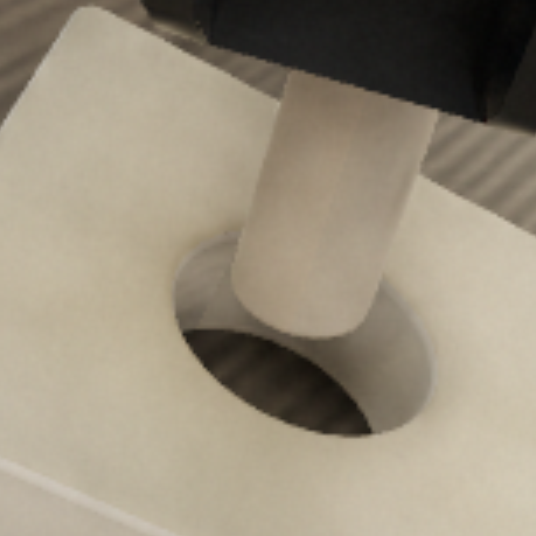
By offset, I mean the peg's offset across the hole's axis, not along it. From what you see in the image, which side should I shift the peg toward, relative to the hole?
The right
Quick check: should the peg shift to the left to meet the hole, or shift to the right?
It should shift to the right.
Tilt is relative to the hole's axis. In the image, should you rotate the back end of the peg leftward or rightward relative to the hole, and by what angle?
Rightward, 8.0°
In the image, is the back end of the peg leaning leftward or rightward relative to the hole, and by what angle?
Leftward, 8.0°
